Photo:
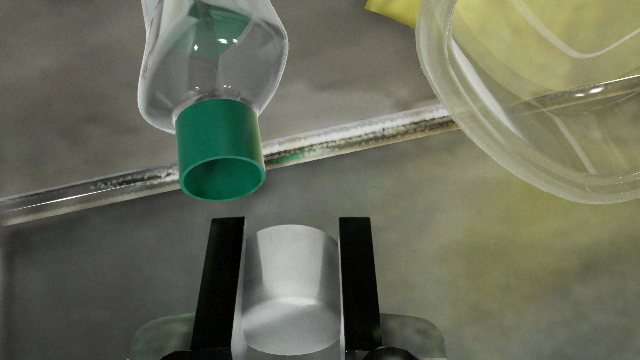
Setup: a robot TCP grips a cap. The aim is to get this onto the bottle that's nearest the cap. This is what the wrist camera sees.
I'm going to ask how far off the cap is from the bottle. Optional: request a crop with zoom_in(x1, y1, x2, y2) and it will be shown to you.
zoom_in(110, 70, 400, 360)
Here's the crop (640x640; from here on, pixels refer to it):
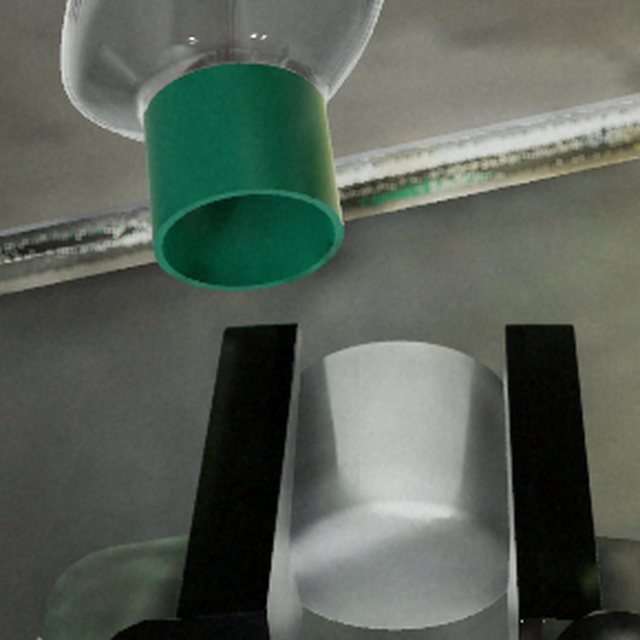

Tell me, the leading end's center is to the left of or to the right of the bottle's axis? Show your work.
Leading end at (397, 409), bottle at (249, 242)
Gap along the axis ≈ 21.7 mm
Pushed straight on, it lands at (368, 228)
Its miss has a component of 119.8 px right
Scale that way ≈ 9.41 px/mm
Offset = 119.8 / 9.41 = 12.7 mm
So: right

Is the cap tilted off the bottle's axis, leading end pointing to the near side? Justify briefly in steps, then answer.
If it were straight, the cap would be seen about 65° from end-on
It's seen about 54° from end-on
Its back end leans 65 - 54 = 11° to the near side, so its leading end points to the far side
So: no
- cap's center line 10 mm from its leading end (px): (397, 494)
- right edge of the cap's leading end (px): (510, 405)
